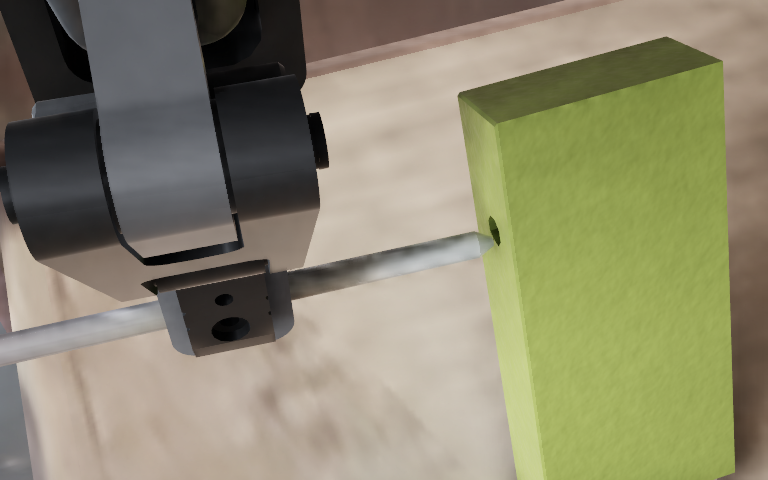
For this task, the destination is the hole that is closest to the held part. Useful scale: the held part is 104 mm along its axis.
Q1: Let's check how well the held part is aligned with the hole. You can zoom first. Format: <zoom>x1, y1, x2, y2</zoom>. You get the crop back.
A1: <zoom>340, 170, 540, 370</zoom>
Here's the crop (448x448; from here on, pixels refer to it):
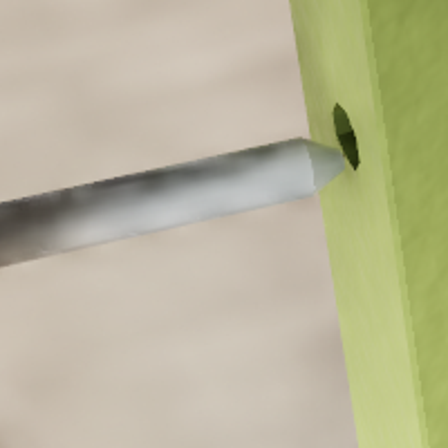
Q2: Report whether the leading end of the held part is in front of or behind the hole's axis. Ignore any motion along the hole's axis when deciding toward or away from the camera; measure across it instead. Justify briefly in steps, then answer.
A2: Leading end at (341, 159), hole at (346, 136)
Gap along the axis ≈ 1.3 mm
Pushed straight in, it lands at (355, 154)
Its miss has a component of 4.1 px toward the viewer
Scale that way ≈ 3.09 px/mm
Offset = 4.1 / 3.09 = 1.3 mm
Answer: in front
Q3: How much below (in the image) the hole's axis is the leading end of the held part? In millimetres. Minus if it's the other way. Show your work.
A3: Leading end at (341, 159), hole at (346, 136)
Gap along the axis ≈ 1.3 mm
Pushed straight in, it lands at (355, 154)
Its miss has a component of 20.2 px toward the bottom of the picture
Scale that way ≈ 11.68 px/mm
Offset = 20.2 / 11.68 = 1.7 mm
Answer: 1.7
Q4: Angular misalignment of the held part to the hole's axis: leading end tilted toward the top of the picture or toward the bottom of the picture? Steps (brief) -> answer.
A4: Leading end at (341, 159)
20 mm back along its center line: (113, 210)
If it were straight, that would be at (119, 225)
The difference has a component of 16.0 px toward the top of the picture
At about 11.9 px/mm, that's 16.0 / 11.9 = 1.3 mm
Its tail end leans asin(1.3 / 20) = 4° that way, so its leading end points toward the bottom of the picture
Answer: down
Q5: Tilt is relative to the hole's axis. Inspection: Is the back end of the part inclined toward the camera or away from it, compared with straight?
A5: The back end is inclined 3° away from the camera.
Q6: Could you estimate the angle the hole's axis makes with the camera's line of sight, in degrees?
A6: 75°
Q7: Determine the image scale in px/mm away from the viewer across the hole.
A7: 3.1
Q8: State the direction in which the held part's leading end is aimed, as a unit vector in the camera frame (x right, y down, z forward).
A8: [0.97, -0.21, 0.10]
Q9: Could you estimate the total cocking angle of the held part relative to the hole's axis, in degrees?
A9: 5°
